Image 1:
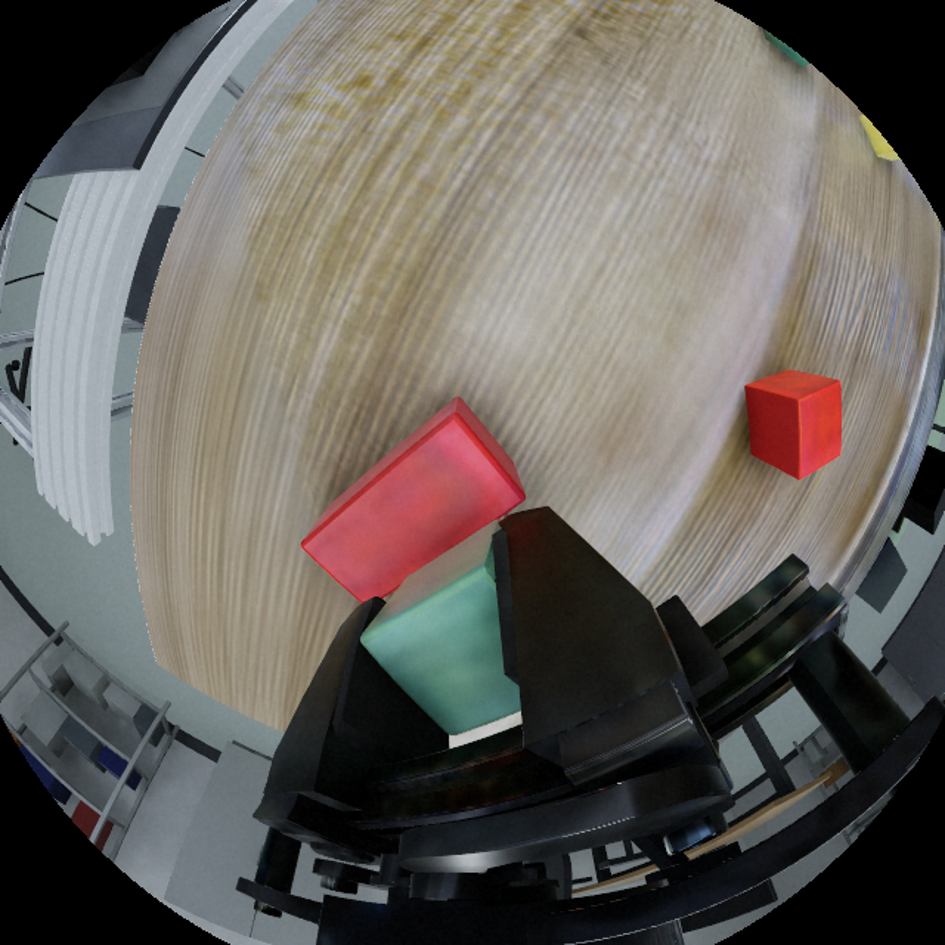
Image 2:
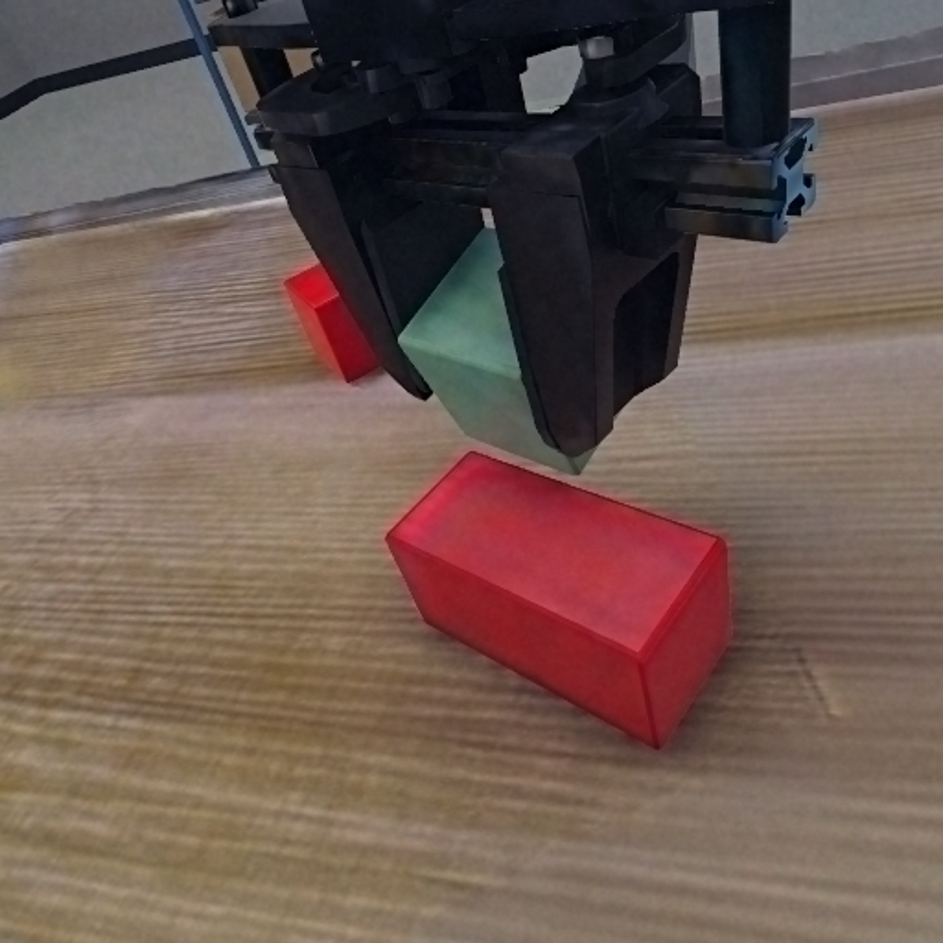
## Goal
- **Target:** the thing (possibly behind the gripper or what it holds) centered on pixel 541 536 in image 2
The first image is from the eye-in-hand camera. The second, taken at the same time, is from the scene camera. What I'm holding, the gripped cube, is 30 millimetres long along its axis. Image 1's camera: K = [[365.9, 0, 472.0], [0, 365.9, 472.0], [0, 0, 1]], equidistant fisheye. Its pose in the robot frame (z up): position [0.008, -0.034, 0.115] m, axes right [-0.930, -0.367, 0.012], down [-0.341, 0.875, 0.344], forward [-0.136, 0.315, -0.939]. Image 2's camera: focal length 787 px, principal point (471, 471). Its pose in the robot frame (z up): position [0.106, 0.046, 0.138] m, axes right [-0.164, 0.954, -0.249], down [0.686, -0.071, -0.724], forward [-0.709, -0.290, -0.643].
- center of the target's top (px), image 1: (402, 526)
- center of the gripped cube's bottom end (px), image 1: (485, 594)
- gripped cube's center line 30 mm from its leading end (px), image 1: (465, 667)
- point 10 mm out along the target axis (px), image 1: (396, 546)
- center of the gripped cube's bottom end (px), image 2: (557, 400)
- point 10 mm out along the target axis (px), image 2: (530, 499)
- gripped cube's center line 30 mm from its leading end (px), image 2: (499, 294)
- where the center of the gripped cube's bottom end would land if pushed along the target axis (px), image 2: (568, 449)
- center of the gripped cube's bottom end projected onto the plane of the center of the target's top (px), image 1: (483, 564)
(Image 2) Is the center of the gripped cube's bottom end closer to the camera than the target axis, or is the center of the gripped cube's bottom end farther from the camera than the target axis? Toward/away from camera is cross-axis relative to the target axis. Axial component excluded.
farther
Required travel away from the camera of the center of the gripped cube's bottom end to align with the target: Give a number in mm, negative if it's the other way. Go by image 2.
-22.6
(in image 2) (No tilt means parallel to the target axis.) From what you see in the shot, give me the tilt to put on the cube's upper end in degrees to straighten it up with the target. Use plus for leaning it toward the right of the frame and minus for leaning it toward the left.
11°
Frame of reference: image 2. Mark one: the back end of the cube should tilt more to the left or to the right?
right
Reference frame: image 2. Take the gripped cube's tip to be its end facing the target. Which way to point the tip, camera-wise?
Toward the camera.
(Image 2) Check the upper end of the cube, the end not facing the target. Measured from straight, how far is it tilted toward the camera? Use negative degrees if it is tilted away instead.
11°
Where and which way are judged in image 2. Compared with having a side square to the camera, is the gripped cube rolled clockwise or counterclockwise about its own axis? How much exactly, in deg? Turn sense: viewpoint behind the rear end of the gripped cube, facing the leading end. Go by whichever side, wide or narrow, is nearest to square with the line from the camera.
counterclockwise, 35°
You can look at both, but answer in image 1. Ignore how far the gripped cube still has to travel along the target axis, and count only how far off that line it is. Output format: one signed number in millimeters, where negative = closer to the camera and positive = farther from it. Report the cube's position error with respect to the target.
9.2
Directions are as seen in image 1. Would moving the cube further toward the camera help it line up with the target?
Yes
